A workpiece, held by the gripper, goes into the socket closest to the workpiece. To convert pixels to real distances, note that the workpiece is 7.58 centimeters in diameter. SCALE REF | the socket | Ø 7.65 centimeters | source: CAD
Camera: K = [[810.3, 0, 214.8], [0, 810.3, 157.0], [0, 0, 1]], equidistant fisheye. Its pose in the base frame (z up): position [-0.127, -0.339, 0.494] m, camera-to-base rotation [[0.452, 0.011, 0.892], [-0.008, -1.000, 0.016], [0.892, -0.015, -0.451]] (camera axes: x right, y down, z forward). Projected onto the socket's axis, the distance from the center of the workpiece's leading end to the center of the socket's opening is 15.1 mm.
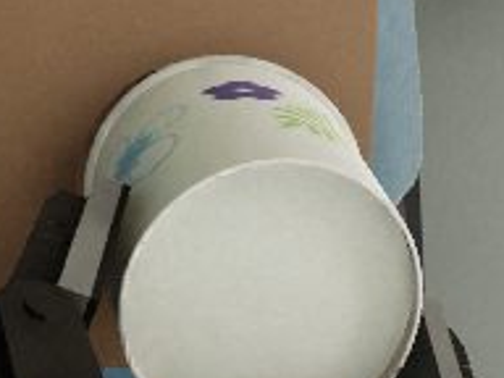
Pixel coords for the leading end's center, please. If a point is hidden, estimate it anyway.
(224, 193)

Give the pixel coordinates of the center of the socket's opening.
(208, 191)

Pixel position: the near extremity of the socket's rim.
(77, 171)

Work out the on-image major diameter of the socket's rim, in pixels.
260 px

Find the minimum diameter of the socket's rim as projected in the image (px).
251 px

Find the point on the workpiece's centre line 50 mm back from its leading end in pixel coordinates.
(248, 249)

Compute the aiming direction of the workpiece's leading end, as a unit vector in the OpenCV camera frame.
[-0.09, -0.19, 0.98]

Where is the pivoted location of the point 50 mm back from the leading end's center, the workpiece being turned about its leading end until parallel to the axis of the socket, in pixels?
(302, 204)

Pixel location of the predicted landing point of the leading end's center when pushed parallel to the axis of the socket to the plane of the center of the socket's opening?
(207, 190)

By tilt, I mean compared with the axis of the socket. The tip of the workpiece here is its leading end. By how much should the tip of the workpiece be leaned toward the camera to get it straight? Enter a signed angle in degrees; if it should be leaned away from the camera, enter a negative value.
12°

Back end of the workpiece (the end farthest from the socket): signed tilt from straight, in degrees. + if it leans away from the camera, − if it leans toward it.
-12°

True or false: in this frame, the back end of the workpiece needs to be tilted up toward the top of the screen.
True

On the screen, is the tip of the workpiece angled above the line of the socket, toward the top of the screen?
Yes

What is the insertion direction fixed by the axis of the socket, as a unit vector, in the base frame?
[0.70, 0.02, -0.71]

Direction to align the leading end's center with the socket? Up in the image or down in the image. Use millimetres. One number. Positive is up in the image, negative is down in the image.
-0.2
